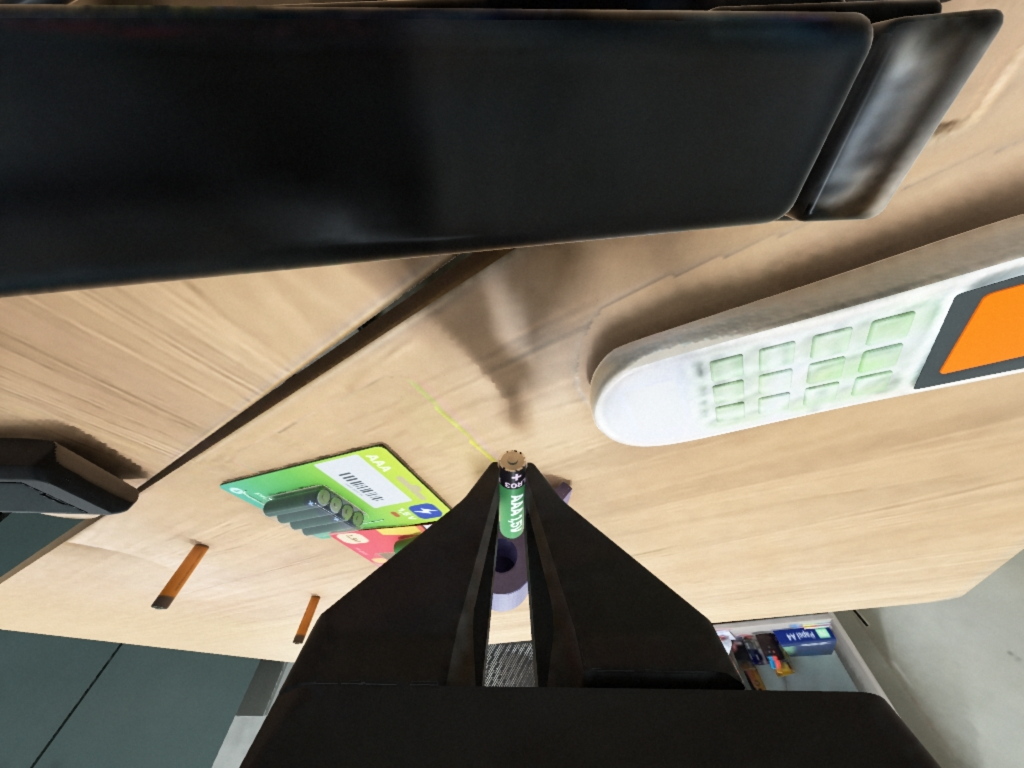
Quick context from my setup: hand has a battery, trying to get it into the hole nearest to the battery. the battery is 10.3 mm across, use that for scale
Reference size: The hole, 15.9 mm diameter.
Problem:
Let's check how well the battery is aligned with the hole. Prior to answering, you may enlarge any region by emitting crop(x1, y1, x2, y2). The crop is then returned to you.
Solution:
crop(440, 460, 570, 590)
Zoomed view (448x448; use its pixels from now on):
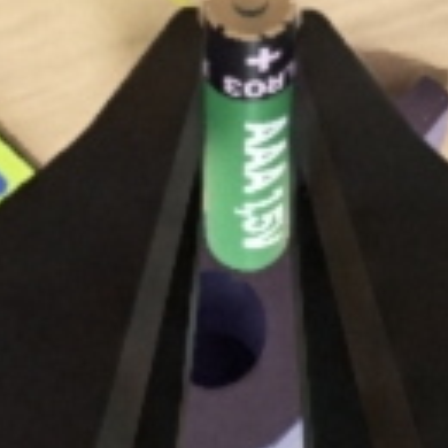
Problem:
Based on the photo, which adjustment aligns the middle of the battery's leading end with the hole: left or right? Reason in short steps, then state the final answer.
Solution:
Leading end at (247, 231), hole at (212, 326)
Gap along the axis ≈ 34.6 mm
Pushed straight in, it lands at (244, 330)
Its miss has a component of 31.4 px right
Scale that way ≈ 6.82 px/mm
Offset = 31.4 / 6.82 = 4.6 mm
Answer: Left
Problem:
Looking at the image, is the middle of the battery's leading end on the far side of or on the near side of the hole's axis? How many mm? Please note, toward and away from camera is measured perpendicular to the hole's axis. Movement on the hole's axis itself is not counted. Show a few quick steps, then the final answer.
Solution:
Leading end at (247, 231), hole at (212, 326)
Gap along the axis ≈ 34.6 mm
Pushed straight in, it lands at (244, 330)
Its miss has a component of 3.9 px to the near side
Scale that way ≈ 7.42 px/mm
Offset = 3.9 / 7.42 = 0.5 mm
Answer: Near side, 0.5 mm
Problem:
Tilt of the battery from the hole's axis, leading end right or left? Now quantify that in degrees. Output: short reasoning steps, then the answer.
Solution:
Leading end at (247, 231)
30 mm back along its center line: (248, 83)
If it were straight, that would be at (250, 112)
The difference has a component of 1.0 px left
At about 9.4 px/mm, that's 1.0 / 9.4 = 0.1 mm
Its tail end leans asin(0.1 / 30) = 0° that way
Answer: 0°
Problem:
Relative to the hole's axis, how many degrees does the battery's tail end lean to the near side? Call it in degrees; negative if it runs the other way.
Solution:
-6
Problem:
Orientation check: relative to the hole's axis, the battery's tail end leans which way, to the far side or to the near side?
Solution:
Far side
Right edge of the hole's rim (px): (267, 326)
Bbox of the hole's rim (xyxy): [158, 270, 266, 388]
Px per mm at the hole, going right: 6.8
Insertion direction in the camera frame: [-0.01, 0.74, 0.68]
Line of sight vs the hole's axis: 18°
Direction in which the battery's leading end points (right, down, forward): [-0.01, 0.81, 0.59]
